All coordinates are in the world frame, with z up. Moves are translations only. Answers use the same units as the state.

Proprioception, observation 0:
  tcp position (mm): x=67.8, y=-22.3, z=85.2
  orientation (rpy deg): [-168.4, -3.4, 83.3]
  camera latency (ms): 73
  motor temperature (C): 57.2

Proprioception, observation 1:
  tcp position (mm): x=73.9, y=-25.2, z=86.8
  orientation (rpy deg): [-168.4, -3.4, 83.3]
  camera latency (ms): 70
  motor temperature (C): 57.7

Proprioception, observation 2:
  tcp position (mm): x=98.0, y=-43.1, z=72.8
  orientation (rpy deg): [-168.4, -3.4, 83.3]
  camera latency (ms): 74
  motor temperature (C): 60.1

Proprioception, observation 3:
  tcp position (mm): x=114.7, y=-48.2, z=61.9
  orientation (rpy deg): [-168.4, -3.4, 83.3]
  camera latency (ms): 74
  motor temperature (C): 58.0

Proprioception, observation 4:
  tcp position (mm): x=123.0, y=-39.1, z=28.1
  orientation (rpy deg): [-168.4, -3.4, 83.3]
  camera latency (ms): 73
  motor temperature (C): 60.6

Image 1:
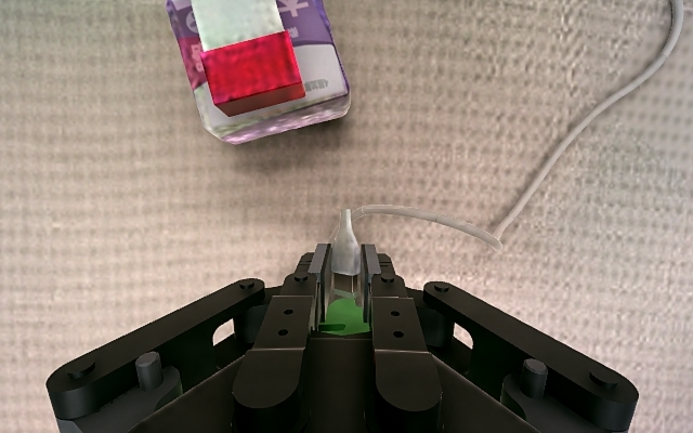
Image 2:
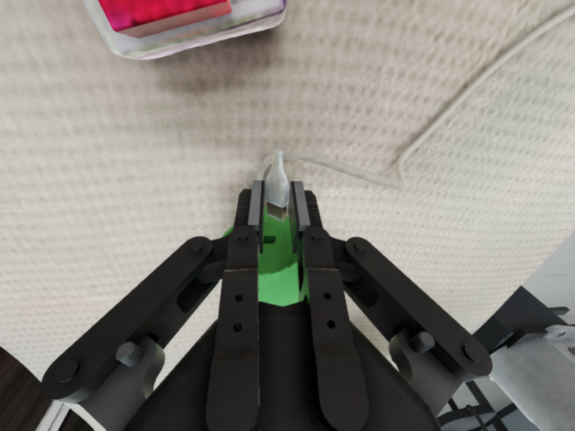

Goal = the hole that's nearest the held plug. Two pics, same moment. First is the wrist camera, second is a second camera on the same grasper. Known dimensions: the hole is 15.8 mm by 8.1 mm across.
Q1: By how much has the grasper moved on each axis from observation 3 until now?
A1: x=8.3, y=9.1, z=-33.8
